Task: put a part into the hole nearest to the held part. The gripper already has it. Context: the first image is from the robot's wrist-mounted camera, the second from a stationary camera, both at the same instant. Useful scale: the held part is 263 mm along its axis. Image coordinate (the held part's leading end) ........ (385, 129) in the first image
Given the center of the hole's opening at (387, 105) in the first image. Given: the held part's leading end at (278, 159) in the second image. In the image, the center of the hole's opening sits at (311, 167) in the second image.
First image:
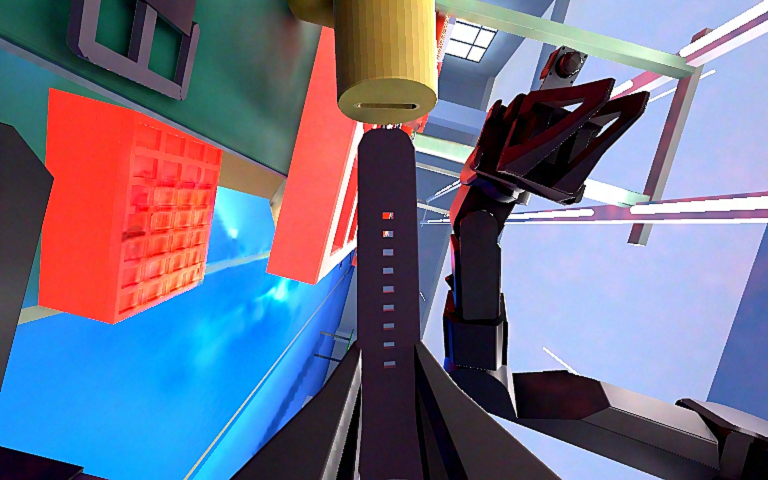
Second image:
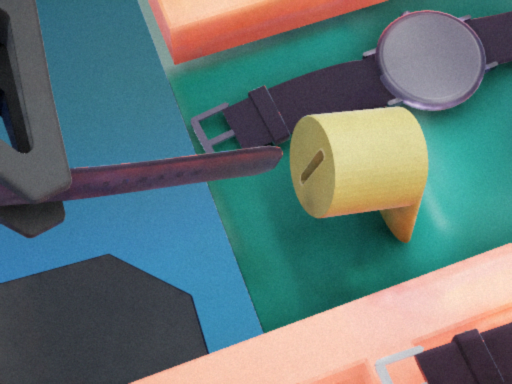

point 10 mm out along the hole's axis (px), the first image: (388, 133)
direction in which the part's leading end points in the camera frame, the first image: [-0.03, -1.00, 0.01]
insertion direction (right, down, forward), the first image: [-0.04, -1.00, -0.02]
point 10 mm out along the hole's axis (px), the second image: (285, 170)
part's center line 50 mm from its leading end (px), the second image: (140, 171)
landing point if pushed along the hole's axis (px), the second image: (305, 155)
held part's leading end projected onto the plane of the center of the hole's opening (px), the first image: (384, 98)
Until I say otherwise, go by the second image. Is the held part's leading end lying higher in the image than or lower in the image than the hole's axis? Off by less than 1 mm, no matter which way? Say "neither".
higher
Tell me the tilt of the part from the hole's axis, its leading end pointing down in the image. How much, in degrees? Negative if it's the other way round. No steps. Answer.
1
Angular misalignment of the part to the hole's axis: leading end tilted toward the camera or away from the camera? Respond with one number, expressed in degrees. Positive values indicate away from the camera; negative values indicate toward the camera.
-1
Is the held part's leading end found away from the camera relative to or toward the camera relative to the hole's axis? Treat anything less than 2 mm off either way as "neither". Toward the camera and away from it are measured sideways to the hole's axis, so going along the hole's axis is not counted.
away
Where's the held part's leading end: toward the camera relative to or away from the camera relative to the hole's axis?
away
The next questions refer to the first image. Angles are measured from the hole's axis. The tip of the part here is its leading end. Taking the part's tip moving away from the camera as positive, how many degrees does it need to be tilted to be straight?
-2°
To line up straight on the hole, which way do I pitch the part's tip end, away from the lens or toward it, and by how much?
Toward the lens, 2°
